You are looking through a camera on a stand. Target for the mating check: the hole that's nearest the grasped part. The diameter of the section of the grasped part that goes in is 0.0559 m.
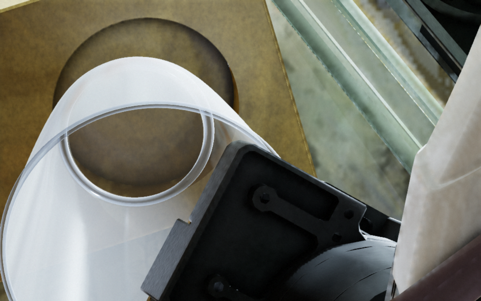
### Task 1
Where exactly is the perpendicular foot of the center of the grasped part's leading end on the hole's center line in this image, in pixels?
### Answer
[147, 111]
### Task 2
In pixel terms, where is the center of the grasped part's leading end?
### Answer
[135, 131]
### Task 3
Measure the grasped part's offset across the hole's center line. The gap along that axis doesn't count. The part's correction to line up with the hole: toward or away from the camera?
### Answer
Toward
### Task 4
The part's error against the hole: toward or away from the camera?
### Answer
Away
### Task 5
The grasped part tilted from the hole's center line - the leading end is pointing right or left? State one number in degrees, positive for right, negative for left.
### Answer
+2
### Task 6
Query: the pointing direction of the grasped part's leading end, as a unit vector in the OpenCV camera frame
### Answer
[-0.11, -0.33, 0.94]
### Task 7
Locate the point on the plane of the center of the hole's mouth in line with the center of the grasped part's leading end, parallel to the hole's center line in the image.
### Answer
[135, 128]
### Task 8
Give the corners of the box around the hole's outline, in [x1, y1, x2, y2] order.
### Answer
[52, 17, 239, 198]
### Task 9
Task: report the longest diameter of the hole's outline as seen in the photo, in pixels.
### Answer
187 px
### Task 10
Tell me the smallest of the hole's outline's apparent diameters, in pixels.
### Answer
179 px
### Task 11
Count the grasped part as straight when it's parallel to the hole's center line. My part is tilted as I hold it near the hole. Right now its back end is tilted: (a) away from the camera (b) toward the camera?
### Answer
a
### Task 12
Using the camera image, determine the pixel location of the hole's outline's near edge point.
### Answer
[121, 21]
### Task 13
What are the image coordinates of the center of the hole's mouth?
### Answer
[146, 109]
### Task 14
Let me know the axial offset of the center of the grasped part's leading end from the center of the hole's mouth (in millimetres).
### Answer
3.1 mm
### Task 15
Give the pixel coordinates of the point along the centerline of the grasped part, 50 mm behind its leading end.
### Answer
[145, 188]
